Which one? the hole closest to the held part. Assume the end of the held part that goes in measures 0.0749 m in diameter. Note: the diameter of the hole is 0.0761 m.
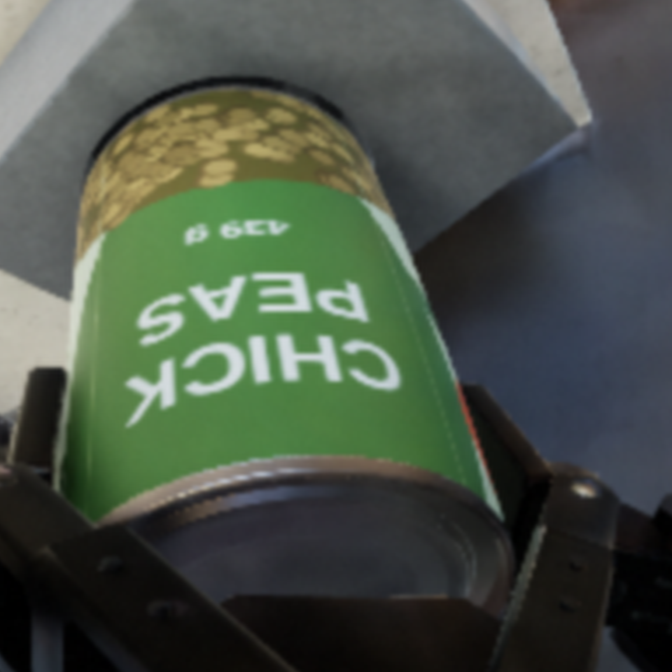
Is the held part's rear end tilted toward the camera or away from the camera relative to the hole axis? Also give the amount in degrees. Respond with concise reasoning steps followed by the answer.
Leading end at (231, 220)
50 mm back along its center line: (252, 356)
If it were straight, that would be at (256, 377)
The difference has a component of 19.9 px toward the camera
At about 3.0 px/mm, that's 19.9 / 3.0 = 6.6 mm
Its rear end leans asin(6.6 / 50) = 8° that way, so its leading end points away from the camera
=> Toward, 8 degrees
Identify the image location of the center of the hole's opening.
(229, 202)
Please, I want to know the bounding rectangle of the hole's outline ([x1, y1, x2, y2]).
[79, 76, 375, 303]
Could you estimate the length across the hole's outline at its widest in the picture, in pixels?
297 px
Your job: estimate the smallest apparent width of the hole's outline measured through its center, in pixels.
226 px
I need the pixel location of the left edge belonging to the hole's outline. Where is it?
(84, 228)
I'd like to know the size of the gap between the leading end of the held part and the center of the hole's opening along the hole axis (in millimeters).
7.3 mm
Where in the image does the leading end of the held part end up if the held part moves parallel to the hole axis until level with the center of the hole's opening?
(227, 201)
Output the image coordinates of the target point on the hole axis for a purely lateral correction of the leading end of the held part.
(232, 221)
